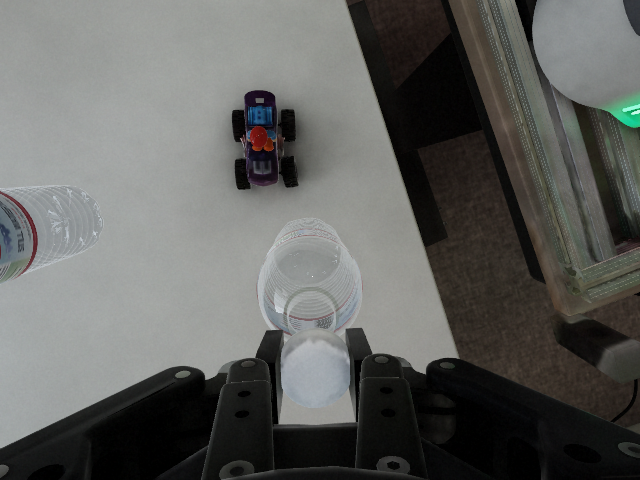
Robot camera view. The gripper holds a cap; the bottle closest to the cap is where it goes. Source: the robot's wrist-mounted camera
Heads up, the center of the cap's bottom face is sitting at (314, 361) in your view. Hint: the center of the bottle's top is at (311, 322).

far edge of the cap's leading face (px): (317, 396)
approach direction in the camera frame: [-0.04, -0.15, 0.99]
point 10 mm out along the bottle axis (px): (312, 330)
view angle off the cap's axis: 22 deg
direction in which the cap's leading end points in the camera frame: [-0.03, -0.09, 1.00]
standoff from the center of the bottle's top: 26.5 mm
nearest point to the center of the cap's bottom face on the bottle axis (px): (313, 346)
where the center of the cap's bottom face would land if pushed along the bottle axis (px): (313, 335)
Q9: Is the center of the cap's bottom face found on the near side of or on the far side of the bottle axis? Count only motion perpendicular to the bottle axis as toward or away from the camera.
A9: far side
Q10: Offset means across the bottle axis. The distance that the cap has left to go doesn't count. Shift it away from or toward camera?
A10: Toward
